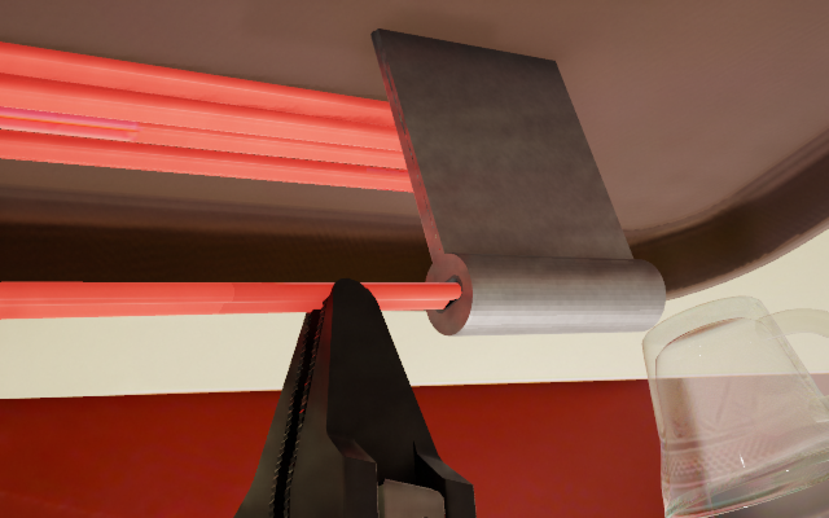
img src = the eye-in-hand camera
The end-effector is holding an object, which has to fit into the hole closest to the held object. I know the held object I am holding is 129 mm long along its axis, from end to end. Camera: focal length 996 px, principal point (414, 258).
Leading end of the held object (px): (448, 296)
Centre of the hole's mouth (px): (447, 294)
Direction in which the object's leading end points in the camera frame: [0.74, 0.02, 0.67]
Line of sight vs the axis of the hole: 54°
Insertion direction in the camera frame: [0.83, 0.03, 0.56]
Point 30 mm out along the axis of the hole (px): (290, 293)
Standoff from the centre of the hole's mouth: 3 mm
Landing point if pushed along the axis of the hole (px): (462, 296)
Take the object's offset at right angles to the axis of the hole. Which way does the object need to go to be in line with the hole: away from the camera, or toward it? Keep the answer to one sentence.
It needs to go away from the camera.
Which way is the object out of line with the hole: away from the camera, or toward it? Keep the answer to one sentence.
It is out of line toward the camera.
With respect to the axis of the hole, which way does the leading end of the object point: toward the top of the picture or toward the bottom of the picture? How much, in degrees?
1° up
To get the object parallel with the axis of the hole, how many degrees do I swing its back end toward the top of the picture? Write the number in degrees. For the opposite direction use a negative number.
1
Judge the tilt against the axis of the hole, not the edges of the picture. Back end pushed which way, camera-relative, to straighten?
Away from the camera.
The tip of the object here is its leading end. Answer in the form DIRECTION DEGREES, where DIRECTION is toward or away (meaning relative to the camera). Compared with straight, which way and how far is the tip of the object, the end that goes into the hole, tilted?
away 8
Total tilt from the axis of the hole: 8°
